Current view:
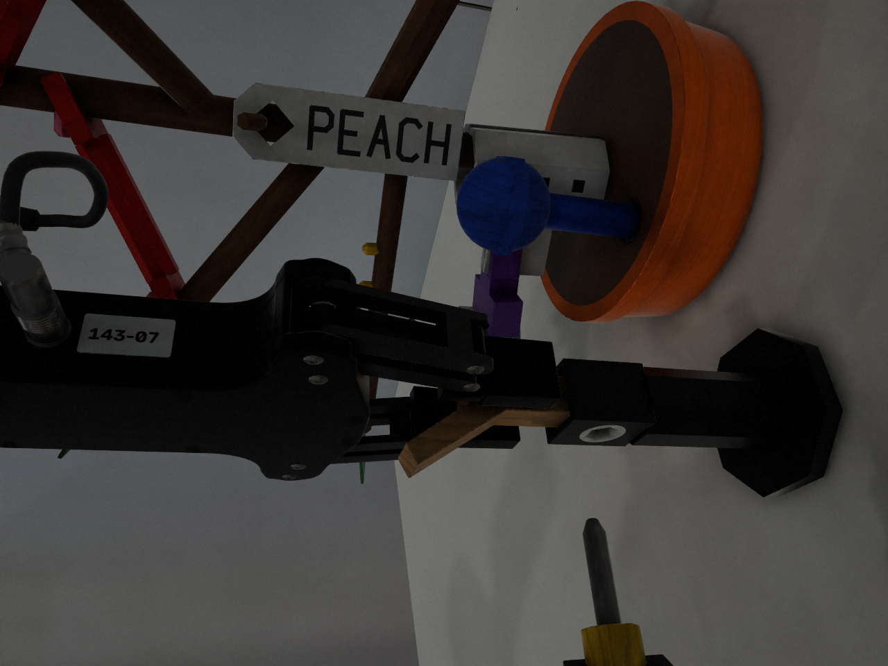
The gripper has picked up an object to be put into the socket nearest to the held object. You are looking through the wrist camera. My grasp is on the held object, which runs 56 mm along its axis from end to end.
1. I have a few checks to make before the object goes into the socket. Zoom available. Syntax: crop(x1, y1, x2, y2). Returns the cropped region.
crop(440, 360, 730, 650)
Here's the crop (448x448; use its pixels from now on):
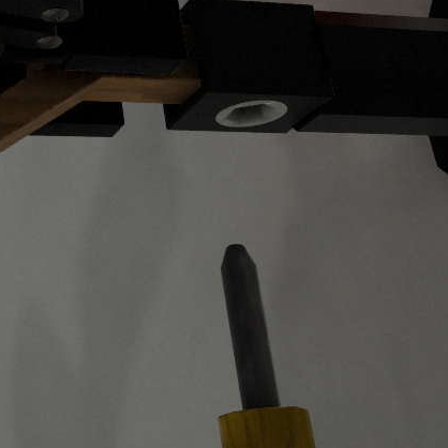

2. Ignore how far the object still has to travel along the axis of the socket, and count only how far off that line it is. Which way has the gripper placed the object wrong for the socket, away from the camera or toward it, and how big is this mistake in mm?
Toward the camera, 4.7 mm.

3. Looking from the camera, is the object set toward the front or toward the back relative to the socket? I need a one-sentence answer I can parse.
It is set toward the front.

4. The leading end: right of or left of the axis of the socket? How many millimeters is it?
Left, 7.5 mm

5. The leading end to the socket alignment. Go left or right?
Right

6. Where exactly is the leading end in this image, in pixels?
(234, 245)

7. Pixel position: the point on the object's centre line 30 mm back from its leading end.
(264, 424)

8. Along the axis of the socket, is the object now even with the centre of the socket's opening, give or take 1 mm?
No

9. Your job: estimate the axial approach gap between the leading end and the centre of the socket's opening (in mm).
26.0 mm

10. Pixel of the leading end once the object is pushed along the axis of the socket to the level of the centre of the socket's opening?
(211, 111)
